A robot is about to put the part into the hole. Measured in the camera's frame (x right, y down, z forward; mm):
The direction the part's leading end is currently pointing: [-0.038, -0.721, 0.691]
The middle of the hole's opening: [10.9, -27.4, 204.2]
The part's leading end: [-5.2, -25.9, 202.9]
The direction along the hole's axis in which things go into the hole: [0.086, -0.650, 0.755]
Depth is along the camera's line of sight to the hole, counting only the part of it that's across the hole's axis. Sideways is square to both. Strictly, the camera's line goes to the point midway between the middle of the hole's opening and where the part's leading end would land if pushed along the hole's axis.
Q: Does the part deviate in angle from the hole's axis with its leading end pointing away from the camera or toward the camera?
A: toward

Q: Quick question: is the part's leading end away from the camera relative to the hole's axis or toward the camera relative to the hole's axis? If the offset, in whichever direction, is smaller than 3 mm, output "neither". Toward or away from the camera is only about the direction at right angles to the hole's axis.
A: neither

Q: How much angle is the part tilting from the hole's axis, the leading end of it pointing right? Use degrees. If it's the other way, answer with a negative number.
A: -8

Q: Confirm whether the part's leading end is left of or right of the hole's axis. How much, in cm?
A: left, 1.58 cm
